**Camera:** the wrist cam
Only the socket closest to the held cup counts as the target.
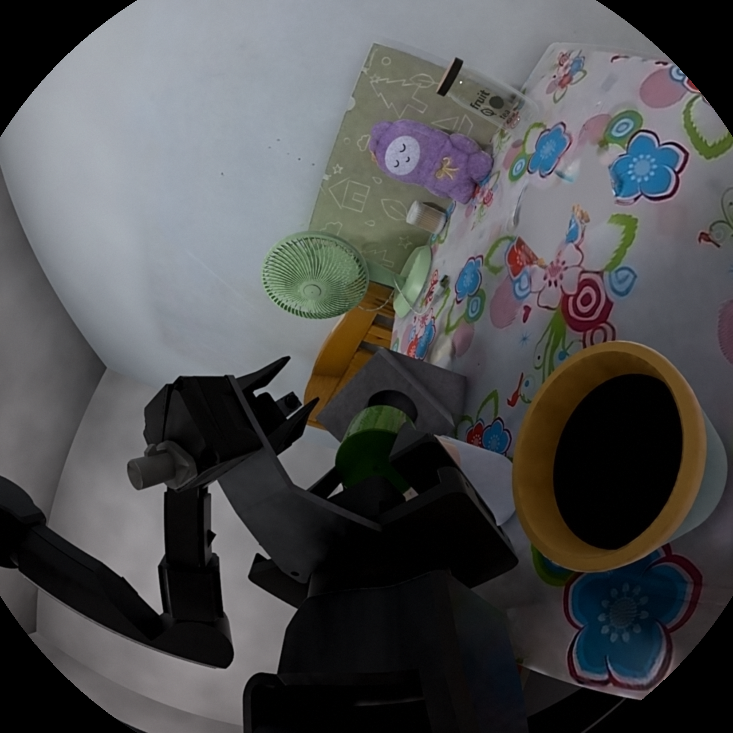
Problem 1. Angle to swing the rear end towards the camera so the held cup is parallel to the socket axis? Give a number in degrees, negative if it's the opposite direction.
1

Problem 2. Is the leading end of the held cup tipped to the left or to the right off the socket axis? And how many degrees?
4° left
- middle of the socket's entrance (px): [390, 416]
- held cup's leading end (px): [381, 438]
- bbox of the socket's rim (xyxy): [362, 389, 418, 442]
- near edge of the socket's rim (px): [399, 391]
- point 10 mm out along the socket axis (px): [388, 420]
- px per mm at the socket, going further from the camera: 1.0
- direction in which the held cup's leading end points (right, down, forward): [0.12, -0.17, 0.98]
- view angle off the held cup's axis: 24°

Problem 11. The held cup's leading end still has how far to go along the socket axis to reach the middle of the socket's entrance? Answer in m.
Can't tell exactly from this far: about 0.039 to 0.068 m. A closer look would help.
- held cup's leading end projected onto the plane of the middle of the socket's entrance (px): [390, 414]
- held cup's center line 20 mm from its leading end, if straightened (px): [377, 448]
